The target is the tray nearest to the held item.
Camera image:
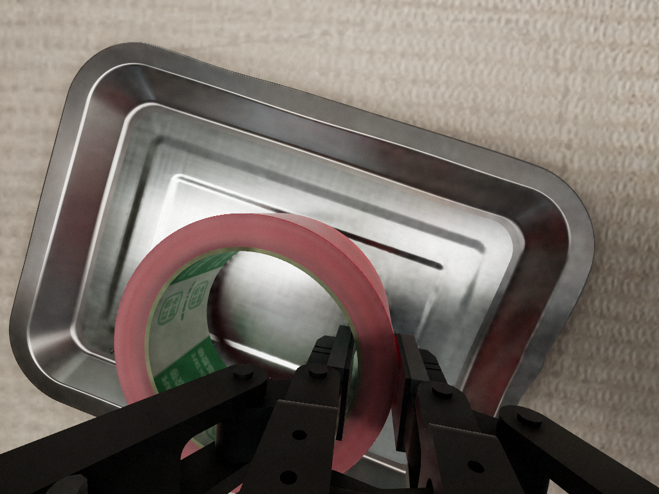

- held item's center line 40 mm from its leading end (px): (251, 355)

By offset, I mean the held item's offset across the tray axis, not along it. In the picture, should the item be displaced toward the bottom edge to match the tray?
No

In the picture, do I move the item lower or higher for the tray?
Move it higher in the picture.
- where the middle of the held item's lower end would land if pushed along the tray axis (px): (283, 317)
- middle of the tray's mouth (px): (276, 293)
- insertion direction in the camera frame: [0.08, -0.08, 0.99]

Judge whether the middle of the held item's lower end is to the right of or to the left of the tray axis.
right

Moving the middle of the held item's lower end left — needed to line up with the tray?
yes
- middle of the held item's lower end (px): (281, 320)

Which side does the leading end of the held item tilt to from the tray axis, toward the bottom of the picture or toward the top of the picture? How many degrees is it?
up, 1°
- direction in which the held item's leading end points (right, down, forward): [0.12, -0.10, 0.99]
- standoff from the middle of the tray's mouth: 5 mm
